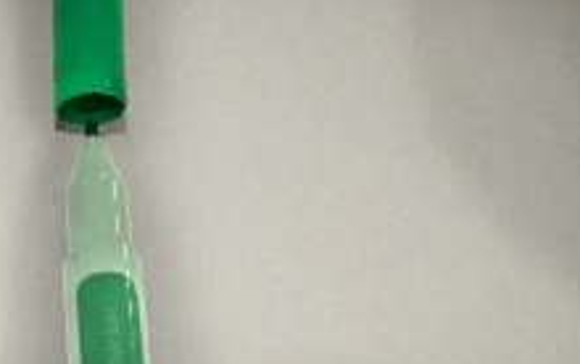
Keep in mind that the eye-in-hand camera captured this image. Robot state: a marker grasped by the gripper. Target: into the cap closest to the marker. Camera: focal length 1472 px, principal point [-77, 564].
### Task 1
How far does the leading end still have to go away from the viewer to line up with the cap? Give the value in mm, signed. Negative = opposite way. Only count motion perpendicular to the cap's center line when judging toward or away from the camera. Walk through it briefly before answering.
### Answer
Leading end at [90, 113], cap at [90, 109]
Gap along the axis ≈ 0.3 mm
Pushed straight in, it lands at [90, 111]
Its miss has a component of 2.7 px away from the viewer
Scale that way ≈ 3.44 px/mm
Offset = 2.7 / 3.44 = 0.8 mm
Final answer: -0.8
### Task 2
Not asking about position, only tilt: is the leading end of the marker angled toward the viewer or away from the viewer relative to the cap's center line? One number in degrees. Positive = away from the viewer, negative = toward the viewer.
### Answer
14
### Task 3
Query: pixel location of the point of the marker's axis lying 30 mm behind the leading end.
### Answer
[103, 294]
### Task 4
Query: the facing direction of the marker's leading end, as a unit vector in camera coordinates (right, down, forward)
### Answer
[-0.01, -0.91, 0.41]
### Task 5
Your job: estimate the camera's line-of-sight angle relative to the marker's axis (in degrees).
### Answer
49°
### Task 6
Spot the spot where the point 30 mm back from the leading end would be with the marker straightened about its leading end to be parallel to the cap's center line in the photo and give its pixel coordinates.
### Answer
[100, 319]
